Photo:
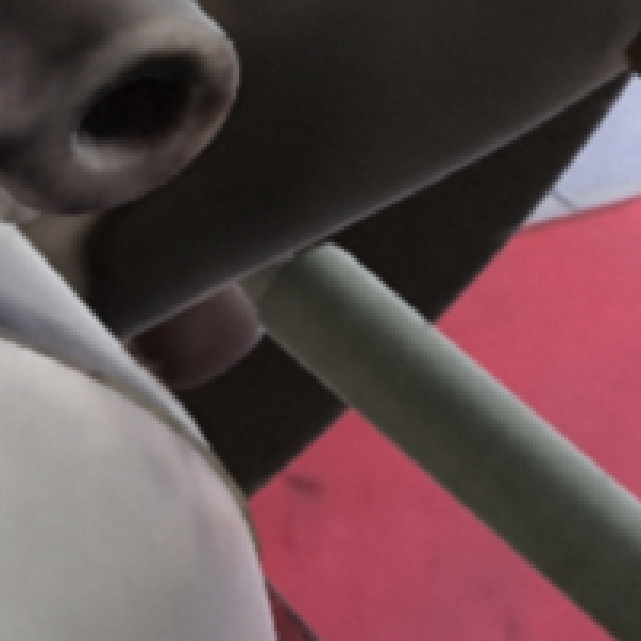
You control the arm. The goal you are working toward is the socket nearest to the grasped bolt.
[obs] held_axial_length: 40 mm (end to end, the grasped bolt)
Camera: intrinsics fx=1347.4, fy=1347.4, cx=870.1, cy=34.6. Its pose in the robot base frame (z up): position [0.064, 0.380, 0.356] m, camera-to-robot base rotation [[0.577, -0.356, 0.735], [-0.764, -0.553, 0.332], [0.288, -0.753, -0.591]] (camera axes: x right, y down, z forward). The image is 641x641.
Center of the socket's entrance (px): (131, 122)
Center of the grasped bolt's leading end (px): (292, 279)
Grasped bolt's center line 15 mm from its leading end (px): (483, 444)
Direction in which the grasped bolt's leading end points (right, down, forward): [-0.79, -0.57, 0.21]
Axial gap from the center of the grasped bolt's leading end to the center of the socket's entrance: 16 mm

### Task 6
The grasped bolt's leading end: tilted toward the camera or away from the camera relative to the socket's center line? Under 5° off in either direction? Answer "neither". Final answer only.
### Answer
Toward

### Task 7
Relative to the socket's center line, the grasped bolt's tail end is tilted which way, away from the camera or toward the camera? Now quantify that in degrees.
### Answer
7° away

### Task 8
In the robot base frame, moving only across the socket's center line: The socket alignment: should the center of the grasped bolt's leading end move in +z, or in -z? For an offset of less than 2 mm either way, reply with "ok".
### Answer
ok

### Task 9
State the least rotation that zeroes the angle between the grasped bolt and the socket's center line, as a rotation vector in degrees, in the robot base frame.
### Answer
[-4, 0, -6]

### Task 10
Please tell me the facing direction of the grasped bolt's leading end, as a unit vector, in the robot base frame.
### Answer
[-0.10, 0.99, 0.07]

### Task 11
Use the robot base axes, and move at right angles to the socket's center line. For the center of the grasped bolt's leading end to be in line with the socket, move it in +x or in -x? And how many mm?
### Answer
0 mm

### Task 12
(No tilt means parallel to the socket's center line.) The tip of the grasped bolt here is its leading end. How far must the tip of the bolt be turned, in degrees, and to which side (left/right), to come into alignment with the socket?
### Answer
4 degrees, right

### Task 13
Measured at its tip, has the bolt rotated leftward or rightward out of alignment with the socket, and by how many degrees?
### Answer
Leftward, 4°

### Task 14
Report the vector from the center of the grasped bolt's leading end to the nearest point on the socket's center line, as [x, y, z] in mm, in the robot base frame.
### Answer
[-0.1, 0.0, -0.2]
